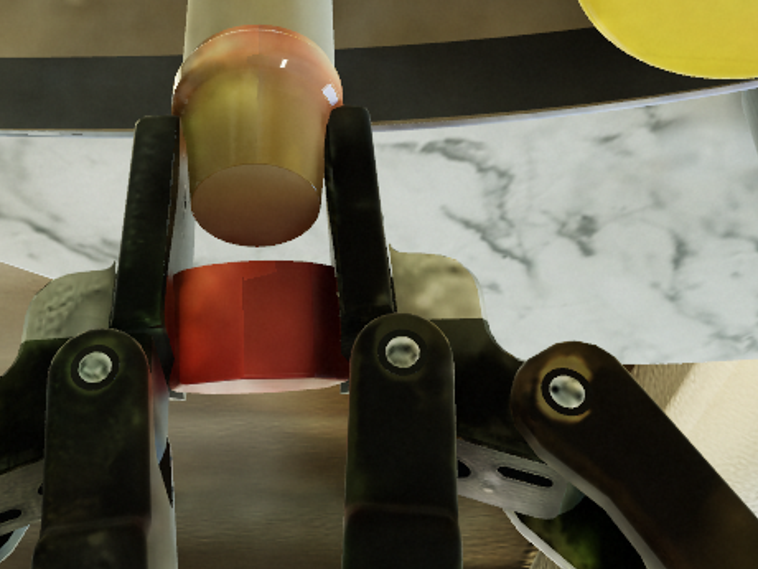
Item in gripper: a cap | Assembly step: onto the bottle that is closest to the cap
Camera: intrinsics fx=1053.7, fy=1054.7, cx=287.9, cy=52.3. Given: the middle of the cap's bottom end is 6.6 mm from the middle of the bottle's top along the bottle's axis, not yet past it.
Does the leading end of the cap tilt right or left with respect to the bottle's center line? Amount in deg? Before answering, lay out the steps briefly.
Leading end at (255, 276)
10 mm back along its center line: (257, 350)
If it were straight, that would be at (254, 338)
The difference has a component of 3.7 px right
At about 7.5 px/mm, that's 3.7 / 7.5 = 0.5 mm
Its back end leans asin(0.5 / 10) = 3° that way, so its leading end points left
So: Left, 3°

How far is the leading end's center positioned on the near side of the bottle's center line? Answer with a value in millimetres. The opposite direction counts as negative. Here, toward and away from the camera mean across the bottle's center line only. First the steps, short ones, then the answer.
Leading end at (255, 276), bottle at (255, 207)
Gap along the axis ≈ 6.6 mm
Pushed straight on, it lands at (256, 237)
Its miss has a component of 30.5 px to the far side
Scale that way ≈ 4.53 px/mm
Offset = 30.5 / 4.53 = 6.7 mm
So: -6.7

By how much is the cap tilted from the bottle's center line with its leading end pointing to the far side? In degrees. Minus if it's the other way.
-27

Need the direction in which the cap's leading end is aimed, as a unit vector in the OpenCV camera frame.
[-0.04, -0.93, 0.37]
